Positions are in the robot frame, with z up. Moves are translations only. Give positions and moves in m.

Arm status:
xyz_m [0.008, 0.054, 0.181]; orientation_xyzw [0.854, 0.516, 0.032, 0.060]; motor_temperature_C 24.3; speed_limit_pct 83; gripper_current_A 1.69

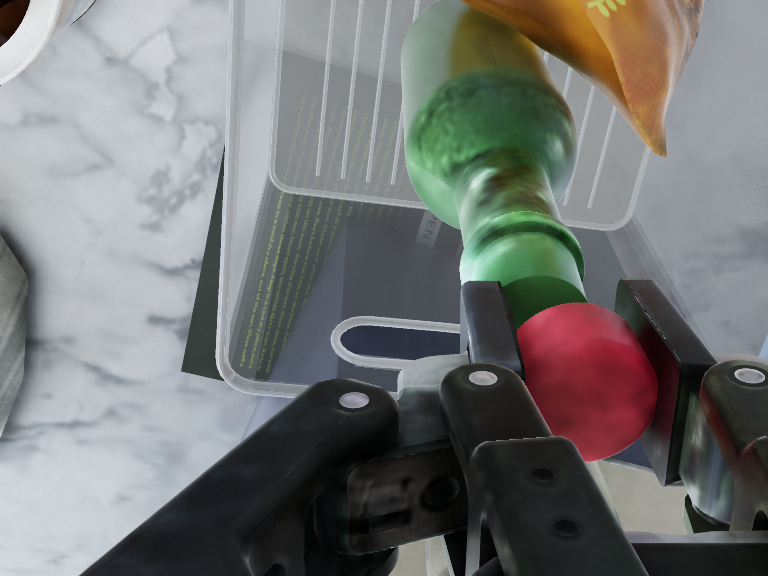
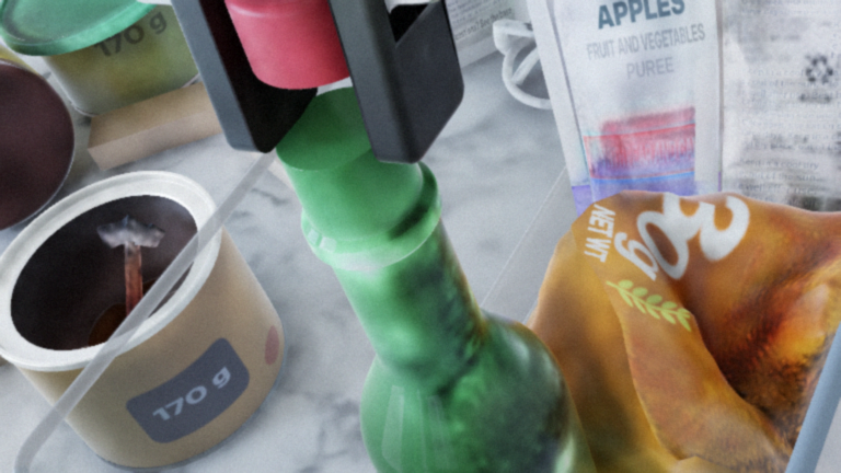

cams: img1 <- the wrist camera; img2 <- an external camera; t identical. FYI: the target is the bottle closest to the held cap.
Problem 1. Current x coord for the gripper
0.008
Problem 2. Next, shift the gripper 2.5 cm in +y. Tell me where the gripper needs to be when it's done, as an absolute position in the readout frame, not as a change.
[0.008, 0.079, 0.181]
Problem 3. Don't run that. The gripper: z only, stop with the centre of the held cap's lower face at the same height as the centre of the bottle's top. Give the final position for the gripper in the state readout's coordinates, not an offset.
[0.008, 0.054, 0.165]
